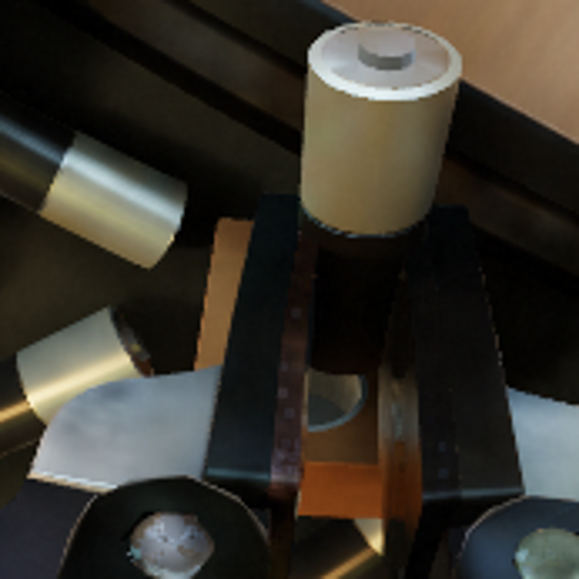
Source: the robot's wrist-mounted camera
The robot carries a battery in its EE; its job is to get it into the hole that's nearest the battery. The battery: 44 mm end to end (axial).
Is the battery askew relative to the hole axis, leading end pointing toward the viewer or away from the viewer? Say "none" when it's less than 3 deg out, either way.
none
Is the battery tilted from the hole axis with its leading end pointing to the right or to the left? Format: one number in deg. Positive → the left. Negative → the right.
-1
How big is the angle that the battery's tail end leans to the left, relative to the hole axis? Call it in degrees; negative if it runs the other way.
1
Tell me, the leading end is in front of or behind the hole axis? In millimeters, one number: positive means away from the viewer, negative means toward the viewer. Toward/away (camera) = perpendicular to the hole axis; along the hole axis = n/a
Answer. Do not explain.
1.8
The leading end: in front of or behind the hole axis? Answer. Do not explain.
Behind
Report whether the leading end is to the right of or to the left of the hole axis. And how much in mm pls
Right, 4.2 mm
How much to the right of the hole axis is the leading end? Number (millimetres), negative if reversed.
4.2
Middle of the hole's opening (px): (301, 386)
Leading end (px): (344, 344)
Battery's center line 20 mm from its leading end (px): (360, 238)
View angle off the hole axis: 28 deg
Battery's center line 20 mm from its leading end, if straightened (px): (363, 237)
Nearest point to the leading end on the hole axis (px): (305, 352)
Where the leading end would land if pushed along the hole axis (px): (337, 379)
